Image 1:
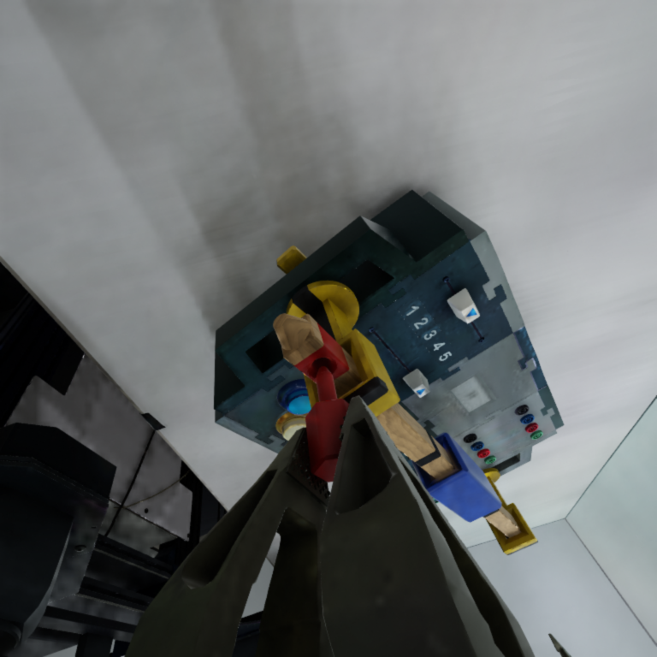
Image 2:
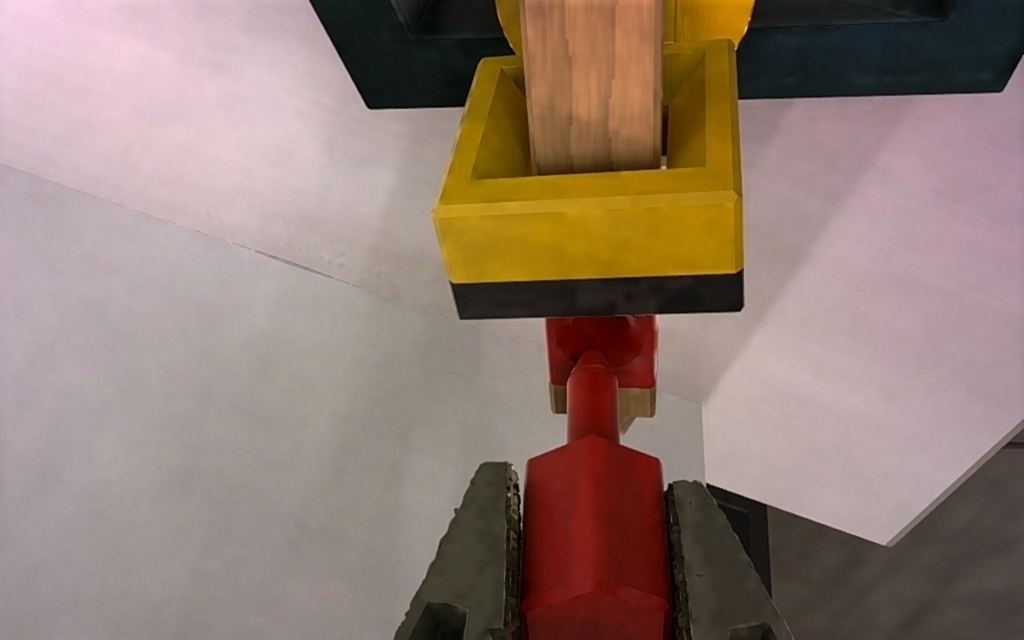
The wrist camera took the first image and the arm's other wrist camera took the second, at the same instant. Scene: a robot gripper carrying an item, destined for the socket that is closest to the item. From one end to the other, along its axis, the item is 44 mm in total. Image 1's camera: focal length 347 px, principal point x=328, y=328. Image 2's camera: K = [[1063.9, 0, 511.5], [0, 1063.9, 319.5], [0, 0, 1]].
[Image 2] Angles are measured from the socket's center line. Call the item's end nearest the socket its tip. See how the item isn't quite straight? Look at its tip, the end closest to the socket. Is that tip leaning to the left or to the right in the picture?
Left

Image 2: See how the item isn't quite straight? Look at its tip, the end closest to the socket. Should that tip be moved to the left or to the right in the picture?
Right

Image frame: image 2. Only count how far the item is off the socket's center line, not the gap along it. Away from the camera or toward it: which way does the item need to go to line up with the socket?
toward

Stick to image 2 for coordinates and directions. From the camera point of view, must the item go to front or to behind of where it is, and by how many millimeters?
To front, 2 mm

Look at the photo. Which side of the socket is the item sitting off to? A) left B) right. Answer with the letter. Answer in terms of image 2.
A
